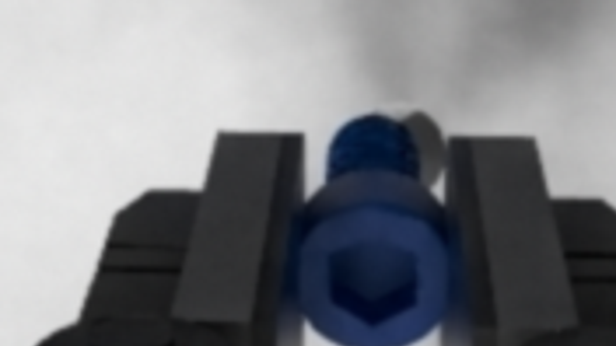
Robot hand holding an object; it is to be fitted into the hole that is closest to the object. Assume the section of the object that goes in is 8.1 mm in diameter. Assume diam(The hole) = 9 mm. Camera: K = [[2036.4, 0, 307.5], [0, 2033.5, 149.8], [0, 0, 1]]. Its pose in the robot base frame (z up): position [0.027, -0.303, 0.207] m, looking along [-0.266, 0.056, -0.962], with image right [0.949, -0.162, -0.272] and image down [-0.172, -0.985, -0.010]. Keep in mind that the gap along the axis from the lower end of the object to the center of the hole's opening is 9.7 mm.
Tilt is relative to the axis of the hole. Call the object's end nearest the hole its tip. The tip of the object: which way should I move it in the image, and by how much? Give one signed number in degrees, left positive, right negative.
-13°
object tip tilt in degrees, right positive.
-13
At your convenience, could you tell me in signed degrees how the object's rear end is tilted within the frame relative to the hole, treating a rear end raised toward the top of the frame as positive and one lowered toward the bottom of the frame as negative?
-20°
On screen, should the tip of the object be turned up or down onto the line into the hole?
down
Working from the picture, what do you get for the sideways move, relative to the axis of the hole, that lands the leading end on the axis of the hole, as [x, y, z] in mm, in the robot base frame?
[0.1, 0.3, 0.0]
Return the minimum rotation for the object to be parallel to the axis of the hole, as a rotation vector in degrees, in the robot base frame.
[-23, -10, 0]
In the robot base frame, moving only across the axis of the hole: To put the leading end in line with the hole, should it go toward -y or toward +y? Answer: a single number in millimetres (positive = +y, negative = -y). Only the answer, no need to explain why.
+0.3
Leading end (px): (373, 155)
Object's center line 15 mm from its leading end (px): (373, 217)
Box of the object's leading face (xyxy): [327, 112, 418, 198]
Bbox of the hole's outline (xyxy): [352, 105, 444, 200]
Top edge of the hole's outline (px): (398, 104)
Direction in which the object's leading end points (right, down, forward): [0.03, -0.34, 0.94]
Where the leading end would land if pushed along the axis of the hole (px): (397, 156)
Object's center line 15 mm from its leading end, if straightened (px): (329, 154)
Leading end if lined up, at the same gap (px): (373, 151)
